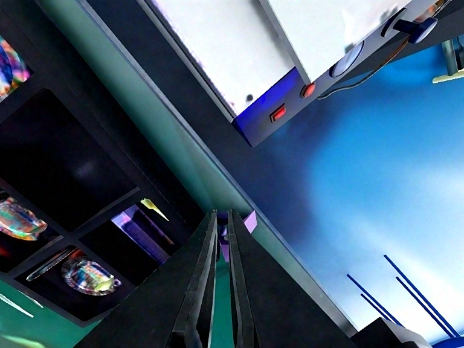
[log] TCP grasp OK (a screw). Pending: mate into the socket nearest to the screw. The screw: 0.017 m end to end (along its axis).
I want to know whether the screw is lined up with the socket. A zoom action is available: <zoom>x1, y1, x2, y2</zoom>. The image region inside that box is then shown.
<zoom>160, 190, 260, 290</zoom>
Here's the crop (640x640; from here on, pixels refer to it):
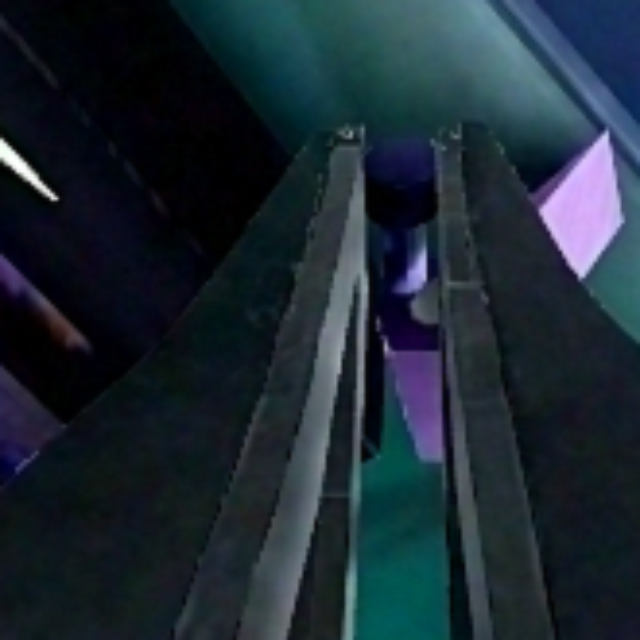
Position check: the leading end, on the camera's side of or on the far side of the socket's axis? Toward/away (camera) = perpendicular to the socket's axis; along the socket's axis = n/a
far side
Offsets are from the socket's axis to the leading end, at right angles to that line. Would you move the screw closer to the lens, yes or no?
Yes
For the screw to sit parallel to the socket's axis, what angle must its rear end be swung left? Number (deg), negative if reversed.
10
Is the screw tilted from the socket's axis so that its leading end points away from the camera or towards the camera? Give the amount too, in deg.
away, 6 degrees
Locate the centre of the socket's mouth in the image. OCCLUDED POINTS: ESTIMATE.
(438,300)
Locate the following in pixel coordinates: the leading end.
(404,280)
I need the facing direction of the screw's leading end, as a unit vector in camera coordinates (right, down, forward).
[0.00, 0.93, 0.38]
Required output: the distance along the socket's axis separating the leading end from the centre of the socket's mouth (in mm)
2.2 mm
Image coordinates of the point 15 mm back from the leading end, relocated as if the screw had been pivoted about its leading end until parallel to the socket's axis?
(374,171)
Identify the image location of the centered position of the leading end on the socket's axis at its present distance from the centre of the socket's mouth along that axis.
(434,285)
